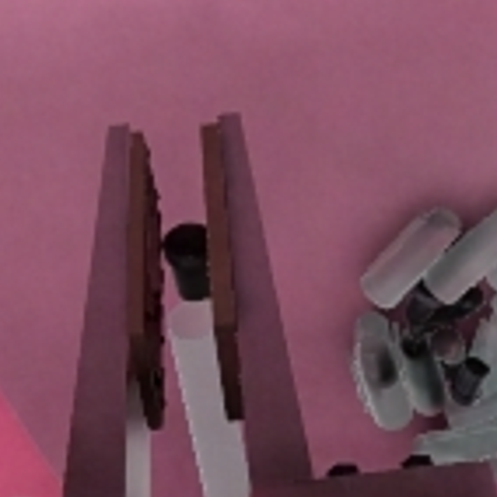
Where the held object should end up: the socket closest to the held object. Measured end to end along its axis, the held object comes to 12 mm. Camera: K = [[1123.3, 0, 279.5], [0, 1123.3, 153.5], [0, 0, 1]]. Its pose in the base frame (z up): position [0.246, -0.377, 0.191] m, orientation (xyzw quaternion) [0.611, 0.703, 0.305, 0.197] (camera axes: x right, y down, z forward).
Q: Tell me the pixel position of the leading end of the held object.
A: [196, 286]

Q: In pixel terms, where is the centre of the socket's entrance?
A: [193, 318]

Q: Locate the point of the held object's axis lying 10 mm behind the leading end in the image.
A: [189, 245]

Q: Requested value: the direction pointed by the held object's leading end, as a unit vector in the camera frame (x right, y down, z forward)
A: [0.07, 0.75, 0.66]

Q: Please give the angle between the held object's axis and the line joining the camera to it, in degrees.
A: 43 degrees

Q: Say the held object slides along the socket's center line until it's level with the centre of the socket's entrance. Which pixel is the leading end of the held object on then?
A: [204, 328]

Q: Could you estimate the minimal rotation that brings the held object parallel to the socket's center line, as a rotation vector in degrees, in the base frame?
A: [0, 0, 0]

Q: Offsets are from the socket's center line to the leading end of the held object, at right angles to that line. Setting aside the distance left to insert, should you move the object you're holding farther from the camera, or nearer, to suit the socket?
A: Farther

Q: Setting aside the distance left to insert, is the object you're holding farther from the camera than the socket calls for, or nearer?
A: Nearer

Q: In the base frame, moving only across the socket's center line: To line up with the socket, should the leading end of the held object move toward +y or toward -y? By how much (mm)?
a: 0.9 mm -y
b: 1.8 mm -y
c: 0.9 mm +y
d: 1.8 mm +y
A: b

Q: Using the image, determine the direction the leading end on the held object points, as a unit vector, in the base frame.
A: [0.97, 0.24, 0.03]

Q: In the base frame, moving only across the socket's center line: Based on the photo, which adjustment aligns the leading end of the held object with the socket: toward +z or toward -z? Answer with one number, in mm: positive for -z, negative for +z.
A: 2.4
